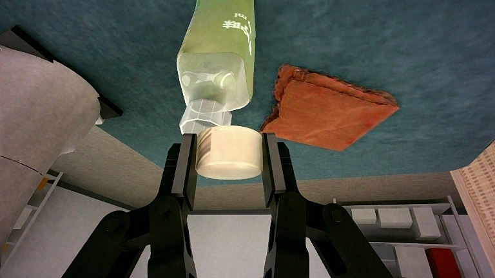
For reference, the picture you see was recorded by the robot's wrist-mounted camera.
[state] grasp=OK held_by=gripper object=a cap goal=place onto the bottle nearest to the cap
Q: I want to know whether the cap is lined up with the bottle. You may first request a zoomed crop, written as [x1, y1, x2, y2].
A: [140, 0, 330, 190]
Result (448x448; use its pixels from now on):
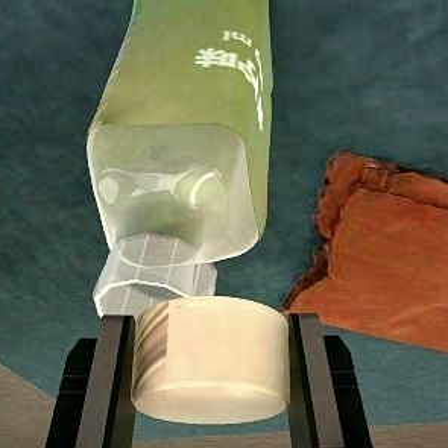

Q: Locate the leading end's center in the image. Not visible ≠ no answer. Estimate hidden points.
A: (212, 330)

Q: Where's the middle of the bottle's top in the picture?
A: (152, 315)

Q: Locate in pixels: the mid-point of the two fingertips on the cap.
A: (211, 353)

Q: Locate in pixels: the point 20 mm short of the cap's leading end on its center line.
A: (211, 407)

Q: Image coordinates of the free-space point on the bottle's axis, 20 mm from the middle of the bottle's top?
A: (137, 378)

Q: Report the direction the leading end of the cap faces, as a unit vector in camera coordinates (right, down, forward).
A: [-0.01, -0.92, 0.40]

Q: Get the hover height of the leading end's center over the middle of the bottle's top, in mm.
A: 10.1 mm

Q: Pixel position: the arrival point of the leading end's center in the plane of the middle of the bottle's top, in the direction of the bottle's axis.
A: (218, 298)

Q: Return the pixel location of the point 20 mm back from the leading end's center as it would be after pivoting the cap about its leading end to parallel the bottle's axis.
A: (200, 402)

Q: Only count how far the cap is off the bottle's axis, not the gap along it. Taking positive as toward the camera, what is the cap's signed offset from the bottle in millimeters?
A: +15.2 mm

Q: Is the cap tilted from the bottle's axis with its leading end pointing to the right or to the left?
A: left

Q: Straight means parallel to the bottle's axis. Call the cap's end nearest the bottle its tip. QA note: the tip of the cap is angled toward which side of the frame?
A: Left

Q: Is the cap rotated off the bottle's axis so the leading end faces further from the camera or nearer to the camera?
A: nearer

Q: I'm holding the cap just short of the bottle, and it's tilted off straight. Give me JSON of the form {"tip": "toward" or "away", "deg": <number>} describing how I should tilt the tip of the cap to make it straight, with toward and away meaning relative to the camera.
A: {"tip": "away", "deg": 8}

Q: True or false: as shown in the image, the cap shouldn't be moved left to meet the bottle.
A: False

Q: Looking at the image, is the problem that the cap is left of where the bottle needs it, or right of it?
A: It's right of it.
